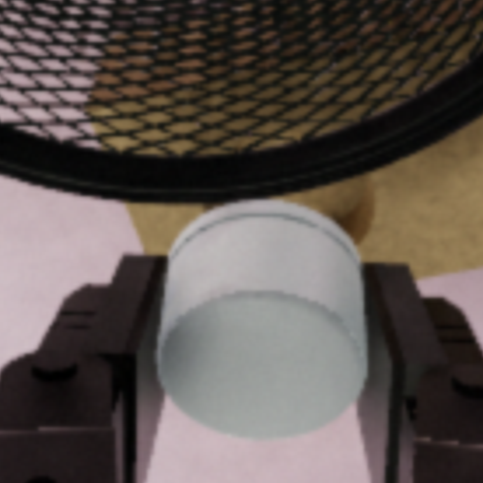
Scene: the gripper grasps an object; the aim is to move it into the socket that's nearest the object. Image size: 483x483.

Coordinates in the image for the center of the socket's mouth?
[289, 205]

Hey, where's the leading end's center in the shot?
[264, 276]

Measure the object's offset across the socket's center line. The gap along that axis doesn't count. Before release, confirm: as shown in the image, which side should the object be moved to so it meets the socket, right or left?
Right

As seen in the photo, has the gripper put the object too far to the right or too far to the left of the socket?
It has put it too far to the left.

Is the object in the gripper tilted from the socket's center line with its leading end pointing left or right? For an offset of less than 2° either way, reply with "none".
none

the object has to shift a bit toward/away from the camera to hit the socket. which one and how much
away, 5.9 mm

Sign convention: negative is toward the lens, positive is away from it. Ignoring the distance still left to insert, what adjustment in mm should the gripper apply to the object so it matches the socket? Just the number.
5.9

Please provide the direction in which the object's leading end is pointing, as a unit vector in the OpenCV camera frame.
[0.03, -0.55, 0.84]

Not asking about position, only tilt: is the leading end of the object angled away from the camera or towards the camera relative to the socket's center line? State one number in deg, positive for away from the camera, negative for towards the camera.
-2

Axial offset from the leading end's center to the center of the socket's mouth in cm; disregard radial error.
2.67 cm

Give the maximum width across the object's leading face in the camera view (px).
197

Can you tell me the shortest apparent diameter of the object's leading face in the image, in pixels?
148

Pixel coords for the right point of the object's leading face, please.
[363, 278]

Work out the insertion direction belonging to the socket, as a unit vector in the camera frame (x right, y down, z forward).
[0.03, -0.51, 0.86]

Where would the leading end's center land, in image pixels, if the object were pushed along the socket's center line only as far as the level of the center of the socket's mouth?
[267, 177]

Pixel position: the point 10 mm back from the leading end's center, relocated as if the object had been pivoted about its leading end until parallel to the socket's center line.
[262, 321]

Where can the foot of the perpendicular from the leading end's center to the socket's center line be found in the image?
[289, 306]

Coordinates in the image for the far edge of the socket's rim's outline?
[287, 272]

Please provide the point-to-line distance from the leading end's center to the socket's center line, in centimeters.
0.70
